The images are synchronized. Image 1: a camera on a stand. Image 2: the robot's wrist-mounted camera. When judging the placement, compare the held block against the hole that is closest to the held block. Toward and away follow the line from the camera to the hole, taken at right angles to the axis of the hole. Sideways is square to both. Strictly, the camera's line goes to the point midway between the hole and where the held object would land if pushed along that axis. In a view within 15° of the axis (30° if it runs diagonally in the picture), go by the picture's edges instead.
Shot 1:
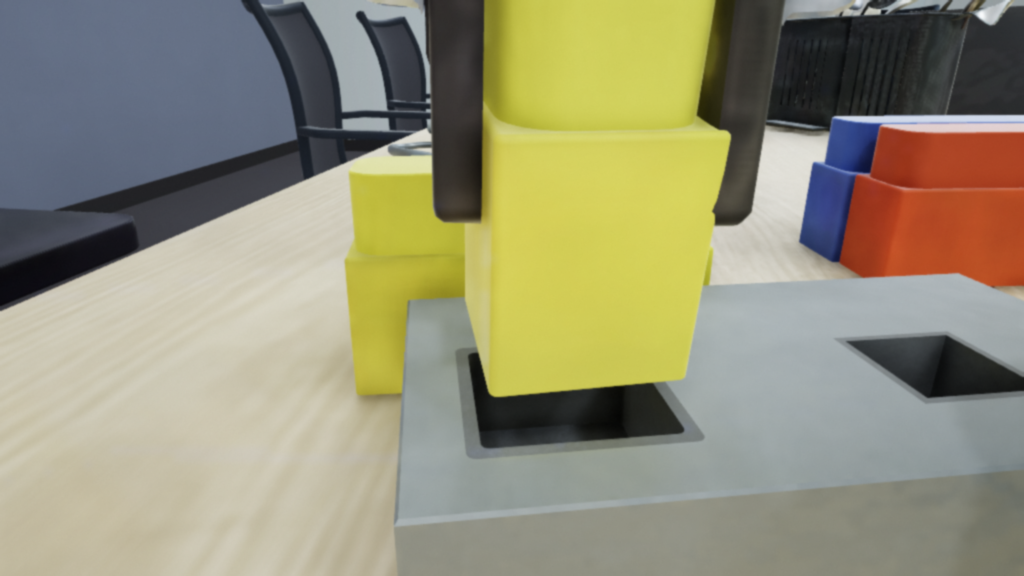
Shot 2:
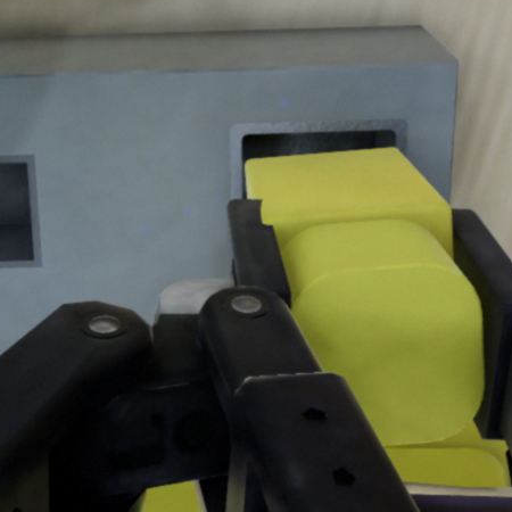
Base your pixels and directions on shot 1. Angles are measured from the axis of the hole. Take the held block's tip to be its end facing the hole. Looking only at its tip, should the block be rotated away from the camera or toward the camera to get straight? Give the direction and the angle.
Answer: Toward the camera, 7°
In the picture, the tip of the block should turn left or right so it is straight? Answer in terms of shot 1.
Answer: right
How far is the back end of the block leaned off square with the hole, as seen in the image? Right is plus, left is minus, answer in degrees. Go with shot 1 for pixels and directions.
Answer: 2°
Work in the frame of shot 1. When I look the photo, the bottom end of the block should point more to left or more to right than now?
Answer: right
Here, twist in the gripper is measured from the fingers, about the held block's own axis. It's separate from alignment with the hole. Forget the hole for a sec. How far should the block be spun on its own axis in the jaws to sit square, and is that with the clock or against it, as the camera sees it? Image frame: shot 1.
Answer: 7 degrees with the clock
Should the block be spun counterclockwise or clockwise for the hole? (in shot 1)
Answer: Clockwise
